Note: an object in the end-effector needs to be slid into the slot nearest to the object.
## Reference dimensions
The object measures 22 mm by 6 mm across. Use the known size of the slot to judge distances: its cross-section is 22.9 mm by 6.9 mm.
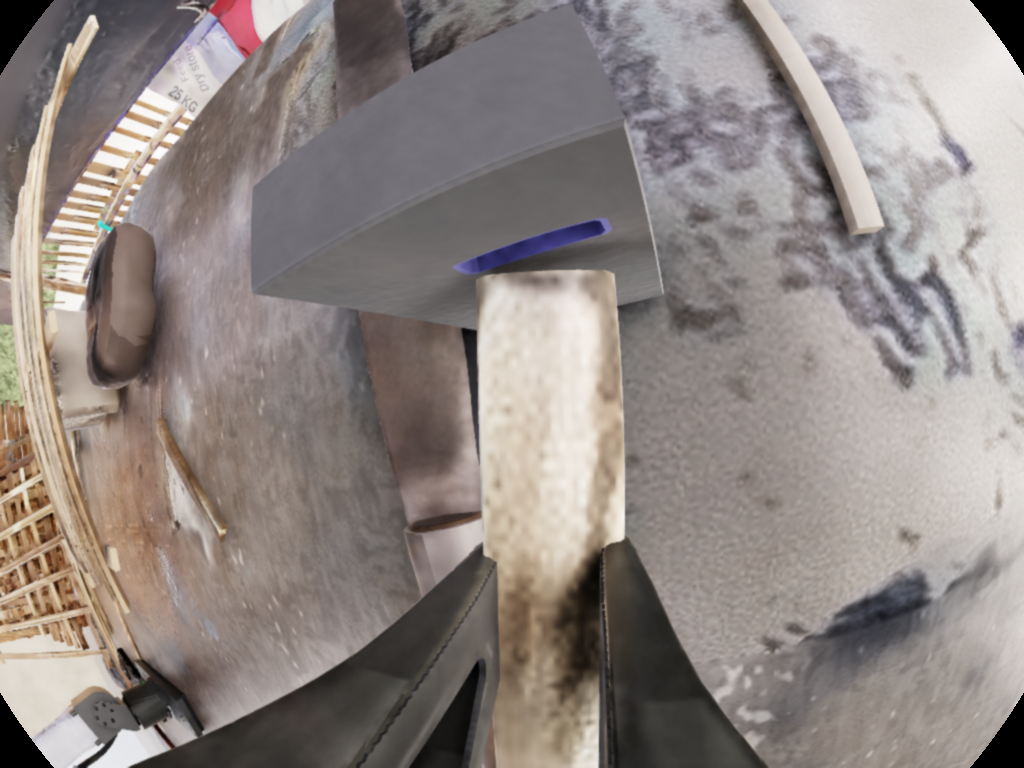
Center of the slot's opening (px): (530, 247)
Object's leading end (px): (545, 277)
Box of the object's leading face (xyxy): [476, 269, 612, 285]
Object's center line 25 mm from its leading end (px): (551, 433)
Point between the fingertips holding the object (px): (554, 562)
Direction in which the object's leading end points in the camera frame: [-0.03, -1.00, 0.08]
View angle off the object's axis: 71°
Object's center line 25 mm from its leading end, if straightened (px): (576, 429)
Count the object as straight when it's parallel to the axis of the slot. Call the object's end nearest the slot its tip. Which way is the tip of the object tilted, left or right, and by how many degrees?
Right, 9 degrees
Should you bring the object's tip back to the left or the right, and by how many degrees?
The left, 9°
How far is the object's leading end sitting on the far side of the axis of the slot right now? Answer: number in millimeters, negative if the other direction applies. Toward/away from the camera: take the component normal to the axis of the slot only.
5.4
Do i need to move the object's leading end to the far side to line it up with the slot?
No
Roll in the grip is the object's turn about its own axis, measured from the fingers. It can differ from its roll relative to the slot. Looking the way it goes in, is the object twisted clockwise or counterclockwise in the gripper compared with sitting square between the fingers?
It's twisted clockwise in the gripper.
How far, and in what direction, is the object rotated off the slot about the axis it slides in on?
18 degrees clockwise
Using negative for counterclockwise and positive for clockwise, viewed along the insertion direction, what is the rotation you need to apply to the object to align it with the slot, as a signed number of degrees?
-18°
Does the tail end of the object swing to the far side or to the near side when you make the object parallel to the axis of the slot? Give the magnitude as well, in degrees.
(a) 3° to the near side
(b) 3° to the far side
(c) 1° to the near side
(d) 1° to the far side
b
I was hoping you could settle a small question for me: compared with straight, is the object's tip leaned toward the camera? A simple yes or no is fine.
No
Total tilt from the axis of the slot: 10°
